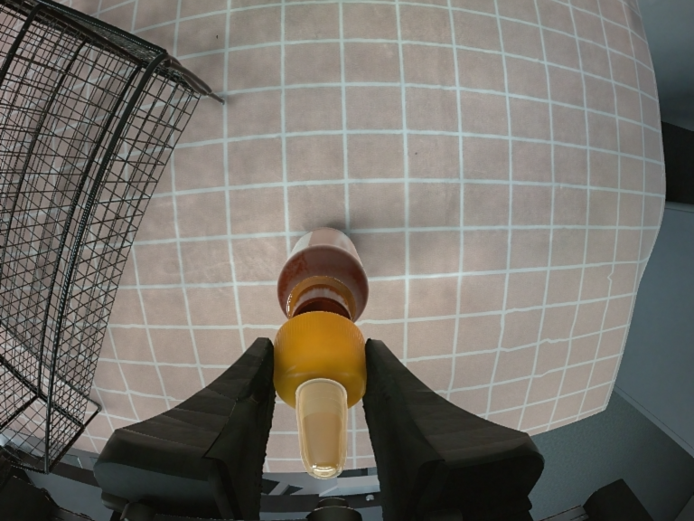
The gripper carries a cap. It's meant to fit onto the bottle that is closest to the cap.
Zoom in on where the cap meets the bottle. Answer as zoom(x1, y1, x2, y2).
zoom(170, 211, 480, 521)
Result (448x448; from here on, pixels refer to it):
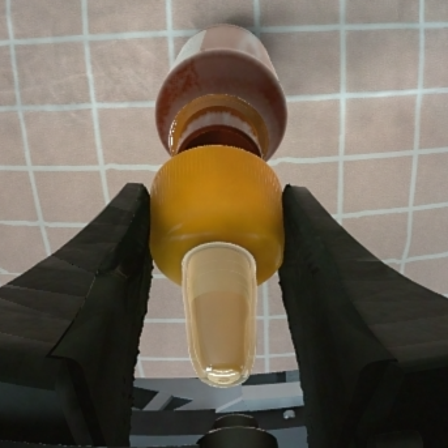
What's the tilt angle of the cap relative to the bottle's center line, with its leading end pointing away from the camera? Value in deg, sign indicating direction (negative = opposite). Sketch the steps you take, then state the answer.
If it were straight, the cap would be seen about 27° from end-on
It's seen about 43° from end-on
Its tail end leans 43 - 27 = 16° farther from the camera, so its leading end points closer to the camera
Answer: -16
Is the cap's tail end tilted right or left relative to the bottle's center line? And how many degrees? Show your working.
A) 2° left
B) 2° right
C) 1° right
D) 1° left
Leading end at (216, 196)
30 mm back along its center line: (216, 295)
If it were straight, that would be at (213, 266)
The difference has a component of 4.4 px right
At about 5.14 px/mm, that's 4.4 / 5.14 = 0.9 mm
Its tail end leans asin(0.9 / 30) = 2° that way, so its leading end points left
Answer: B
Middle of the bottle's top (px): (218, 166)
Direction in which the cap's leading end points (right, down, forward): [-0.06, -0.47, 0.88]
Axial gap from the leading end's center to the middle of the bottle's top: 18.6 mm
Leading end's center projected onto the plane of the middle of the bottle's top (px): (217, 166)
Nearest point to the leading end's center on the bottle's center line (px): (217, 195)
